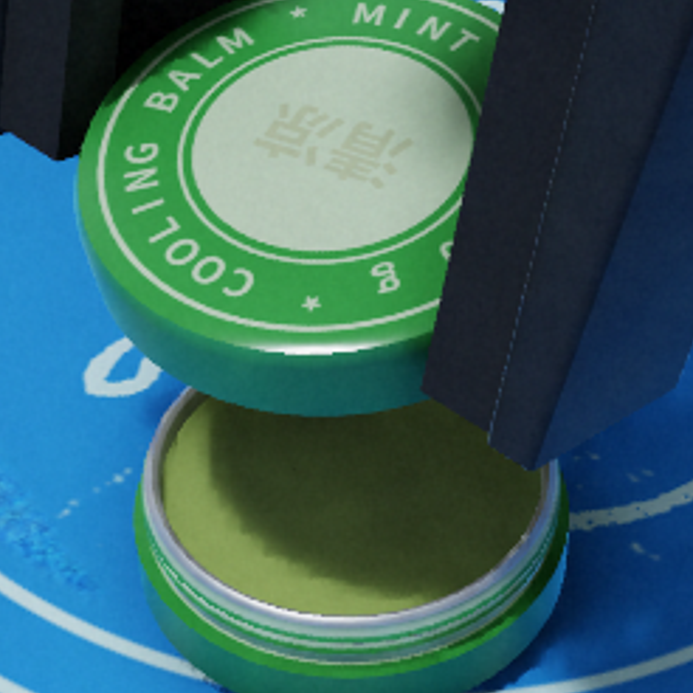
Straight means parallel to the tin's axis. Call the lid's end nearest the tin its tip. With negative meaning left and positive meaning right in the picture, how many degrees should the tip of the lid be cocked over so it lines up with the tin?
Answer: -7°
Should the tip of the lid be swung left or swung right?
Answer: It should be swung left.
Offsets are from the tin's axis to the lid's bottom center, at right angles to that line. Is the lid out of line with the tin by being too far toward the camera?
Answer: No
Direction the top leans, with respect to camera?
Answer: Toward the camera.
